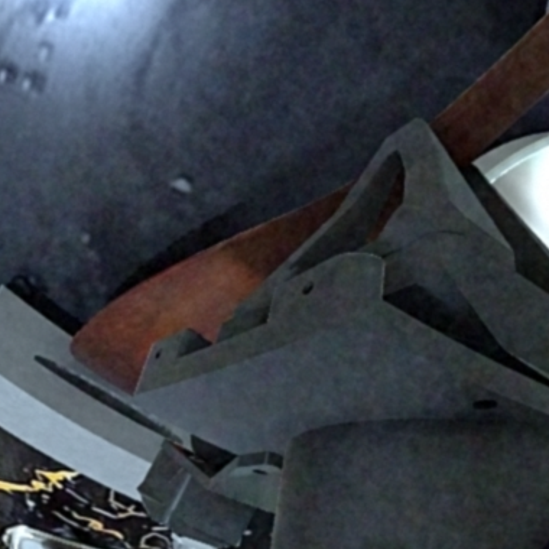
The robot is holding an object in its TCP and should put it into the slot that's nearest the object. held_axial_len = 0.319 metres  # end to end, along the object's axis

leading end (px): (129,395)
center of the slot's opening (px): (111,399)
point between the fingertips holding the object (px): (432,153)
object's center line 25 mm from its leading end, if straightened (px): (159,376)
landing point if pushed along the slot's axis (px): (120,400)
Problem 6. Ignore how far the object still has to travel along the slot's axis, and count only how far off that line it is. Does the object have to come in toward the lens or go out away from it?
in
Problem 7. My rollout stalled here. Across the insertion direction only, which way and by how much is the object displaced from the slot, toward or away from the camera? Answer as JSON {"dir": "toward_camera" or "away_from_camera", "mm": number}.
{"dir": "away_from_camera", "mm": 4.2}
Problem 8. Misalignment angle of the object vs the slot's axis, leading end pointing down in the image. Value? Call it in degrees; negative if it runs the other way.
1
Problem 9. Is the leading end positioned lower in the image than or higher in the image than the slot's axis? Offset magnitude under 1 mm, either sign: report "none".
lower
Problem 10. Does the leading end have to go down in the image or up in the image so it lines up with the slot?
up
